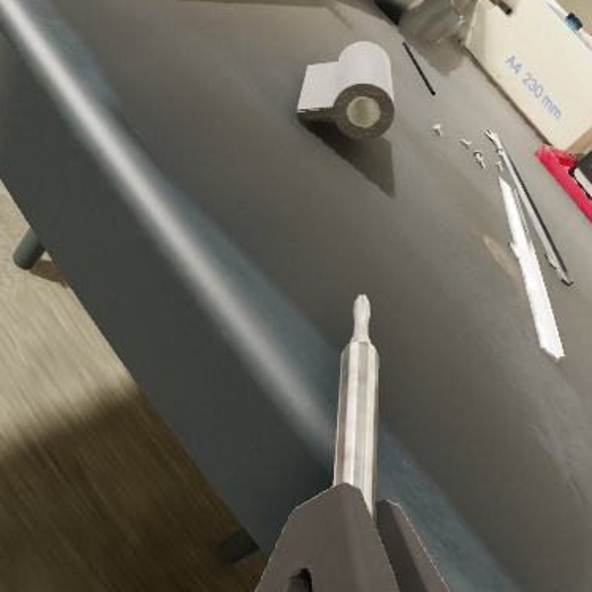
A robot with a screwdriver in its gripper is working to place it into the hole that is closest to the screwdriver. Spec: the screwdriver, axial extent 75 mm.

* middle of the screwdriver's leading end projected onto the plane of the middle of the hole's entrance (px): (364, 131)
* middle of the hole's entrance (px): (363, 112)
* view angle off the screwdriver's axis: 48°
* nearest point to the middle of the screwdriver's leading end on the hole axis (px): (361, 269)
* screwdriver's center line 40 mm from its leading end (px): (355, 470)
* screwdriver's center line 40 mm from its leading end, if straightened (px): (358, 440)
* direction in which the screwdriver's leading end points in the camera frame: [0.07, -0.74, 0.67]

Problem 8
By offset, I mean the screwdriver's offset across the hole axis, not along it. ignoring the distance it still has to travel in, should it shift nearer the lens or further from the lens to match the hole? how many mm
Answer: nearer the lens, 6.4 mm

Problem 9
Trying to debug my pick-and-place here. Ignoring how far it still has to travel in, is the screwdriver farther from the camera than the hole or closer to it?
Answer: Farther
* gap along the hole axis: 87.2 mm
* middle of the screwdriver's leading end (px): (362, 296)

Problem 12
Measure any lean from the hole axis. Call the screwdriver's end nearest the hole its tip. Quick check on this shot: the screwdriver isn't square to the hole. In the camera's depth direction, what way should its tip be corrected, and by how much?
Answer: Away from the camera, 12°

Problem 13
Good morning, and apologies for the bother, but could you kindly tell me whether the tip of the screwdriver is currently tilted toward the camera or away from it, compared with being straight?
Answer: Toward
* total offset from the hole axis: 6.4 mm
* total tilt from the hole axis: 12°
